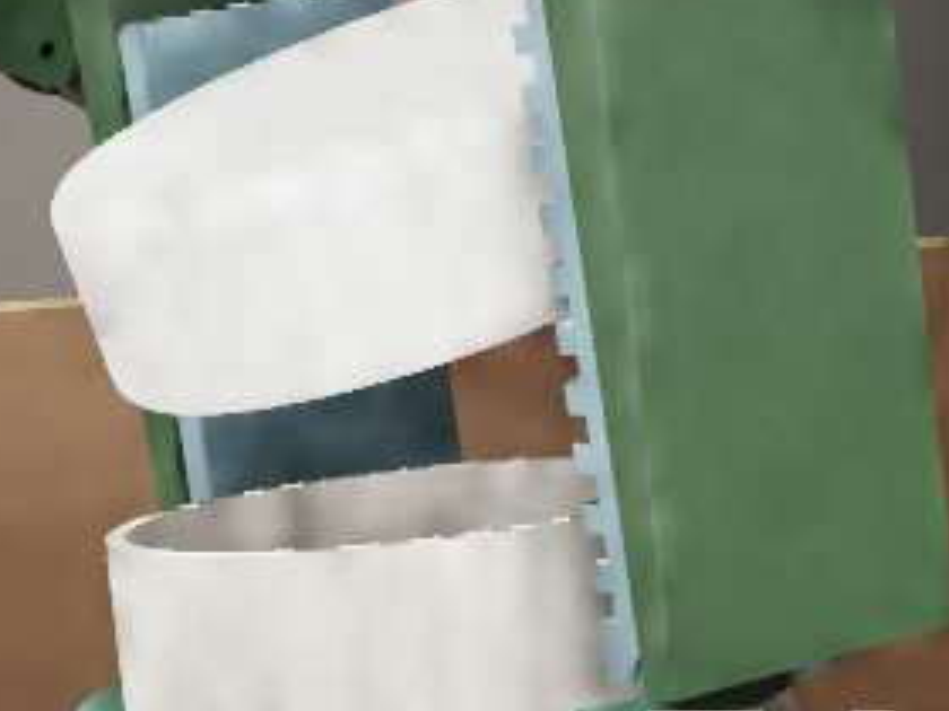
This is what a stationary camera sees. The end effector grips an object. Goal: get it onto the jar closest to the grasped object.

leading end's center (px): [455, 276]
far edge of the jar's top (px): [406, 468]
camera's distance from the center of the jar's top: 35.9 cm
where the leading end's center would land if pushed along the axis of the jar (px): [479, 488]

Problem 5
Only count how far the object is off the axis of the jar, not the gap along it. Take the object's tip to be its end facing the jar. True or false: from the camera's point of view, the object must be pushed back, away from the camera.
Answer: False

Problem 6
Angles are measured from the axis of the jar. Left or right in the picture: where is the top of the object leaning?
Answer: Left

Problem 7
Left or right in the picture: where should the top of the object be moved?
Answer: Right

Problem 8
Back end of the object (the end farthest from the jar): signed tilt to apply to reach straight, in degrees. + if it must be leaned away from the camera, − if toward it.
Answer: 9°
